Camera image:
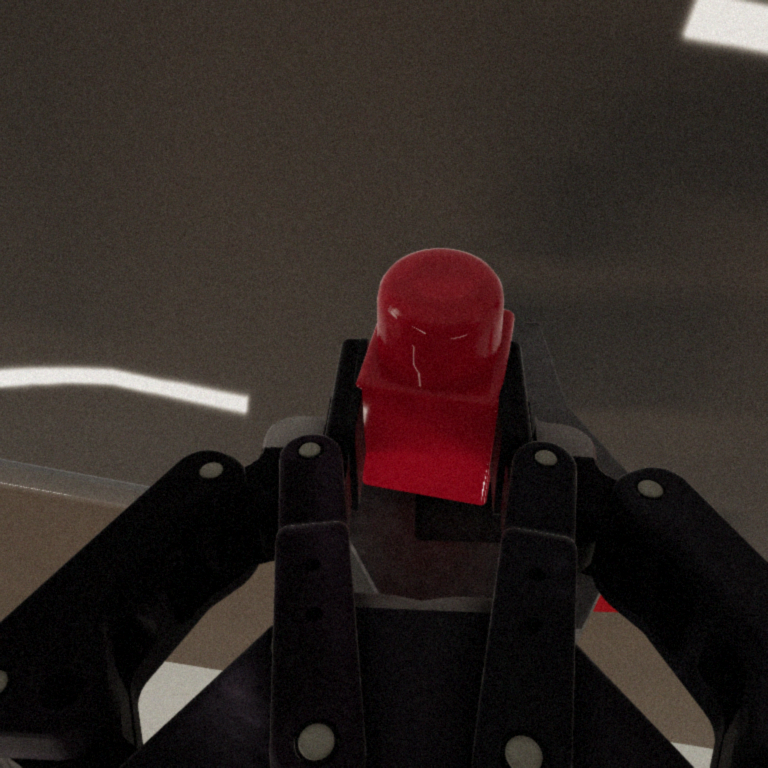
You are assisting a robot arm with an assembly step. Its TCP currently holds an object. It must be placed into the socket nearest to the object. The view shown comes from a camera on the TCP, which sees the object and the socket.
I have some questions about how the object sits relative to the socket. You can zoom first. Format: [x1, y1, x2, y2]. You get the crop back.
[190, 210, 630, 650]
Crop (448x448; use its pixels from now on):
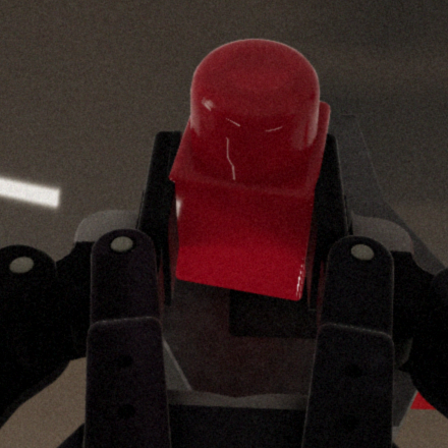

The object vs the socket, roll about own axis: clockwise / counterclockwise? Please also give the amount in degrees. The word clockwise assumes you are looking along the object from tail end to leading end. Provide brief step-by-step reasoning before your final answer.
Across its leading end, its midline runs from (189, 230) to (309, 250)
Matched to the socket, that would run from (187, 239) to (309, 241)
So it's rolled about 10° clockwise
Answer: Clockwise, 10 degrees

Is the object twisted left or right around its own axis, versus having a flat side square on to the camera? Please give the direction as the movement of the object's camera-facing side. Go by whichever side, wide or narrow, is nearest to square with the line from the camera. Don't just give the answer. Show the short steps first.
Across its leading end, its midline runs from (189, 230) to (309, 250)
Square to the camera, that would run from (187, 237) to (309, 243)
So it's rolled about 8° left
Answer: Left

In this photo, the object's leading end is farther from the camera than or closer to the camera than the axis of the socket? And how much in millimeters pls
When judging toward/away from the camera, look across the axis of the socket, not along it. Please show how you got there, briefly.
Leading end at (248, 240), socket at (294, 281)
Gap along the axis ≈ 14.7 mm
Pushed straight in, it lands at (246, 273)
Its miss has a component of 3.0 px farther from the camera
Scale that way ≈ 3.05 px/mm
Offset = 3.0 / 3.05 = 1.0 mm
Answer: Farther, 1.0 mm

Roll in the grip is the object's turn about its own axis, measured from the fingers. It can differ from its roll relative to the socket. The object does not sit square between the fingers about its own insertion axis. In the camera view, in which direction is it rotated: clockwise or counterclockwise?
Clockwise

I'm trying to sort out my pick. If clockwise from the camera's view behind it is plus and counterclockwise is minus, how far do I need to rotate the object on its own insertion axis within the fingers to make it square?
-10°

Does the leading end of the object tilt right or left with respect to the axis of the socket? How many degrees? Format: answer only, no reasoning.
0 degrees

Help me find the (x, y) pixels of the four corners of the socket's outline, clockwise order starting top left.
(231, 228), (353, 231), (366, 340), (228, 336)

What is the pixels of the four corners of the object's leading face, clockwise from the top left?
(202, 186), (316, 204), (300, 302), (174, 279)

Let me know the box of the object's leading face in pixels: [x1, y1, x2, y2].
[174, 186, 316, 302]

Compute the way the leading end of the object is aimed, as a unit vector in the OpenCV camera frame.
[0.02, 0.67, 0.74]

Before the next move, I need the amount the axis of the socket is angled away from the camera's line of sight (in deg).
35 degrees

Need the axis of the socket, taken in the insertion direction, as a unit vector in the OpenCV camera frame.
[0.02, 0.67, 0.74]

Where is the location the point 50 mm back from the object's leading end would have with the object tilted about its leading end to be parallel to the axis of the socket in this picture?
(256, 94)
